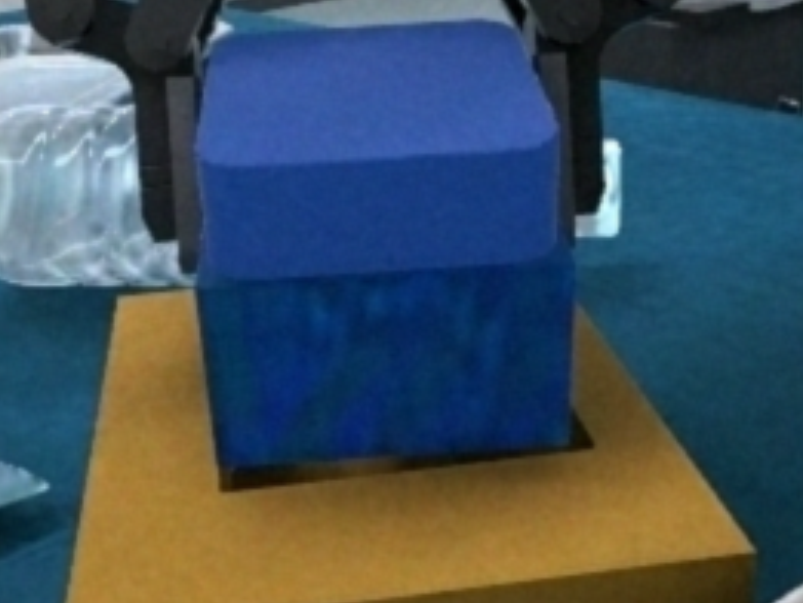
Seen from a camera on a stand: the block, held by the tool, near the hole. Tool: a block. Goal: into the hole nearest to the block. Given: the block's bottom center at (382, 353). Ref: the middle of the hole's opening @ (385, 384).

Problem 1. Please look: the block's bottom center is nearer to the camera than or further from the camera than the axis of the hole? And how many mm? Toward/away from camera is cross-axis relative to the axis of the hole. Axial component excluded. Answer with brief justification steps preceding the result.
Bottom at (382, 353), hole at (385, 384)
Gap along the axis ≈ 6.4 mm
Pushed straight in, it lands at (384, 382)
Its miss has a component of 2.4 px further from the camera
Scale that way ≈ 2.29 px/mm
Offset = 2.4 / 2.29 = 1.0 mm
So: 1.0 mm further
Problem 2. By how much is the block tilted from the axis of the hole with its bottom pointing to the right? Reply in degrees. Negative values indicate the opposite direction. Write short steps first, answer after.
Bottom at (382, 353)
50 mm back along its center line: (371, 123)
If it were straight, that would be at (366, 108)
The difference has a component of 3.7 px to the right
At about 5.48 px/mm, that's 3.7 / 5.48 = 0.7 mm
Its top leans asin(0.7 / 50) = 1° that way, so its bottom points to the left
So: -1
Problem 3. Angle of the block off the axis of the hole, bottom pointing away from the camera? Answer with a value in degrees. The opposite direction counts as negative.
9
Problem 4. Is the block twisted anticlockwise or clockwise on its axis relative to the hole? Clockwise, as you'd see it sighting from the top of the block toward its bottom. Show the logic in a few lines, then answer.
Across its bottom, its midline runs from (225, 363) to (539, 343)
Matched to the hole, that would run from (224, 371) to (537, 335)
So it's rolled about 5° clockwise
So: Clockwise
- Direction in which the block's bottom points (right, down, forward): [0.05, 0.88, 0.48]
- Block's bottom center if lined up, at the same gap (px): (383, 355)
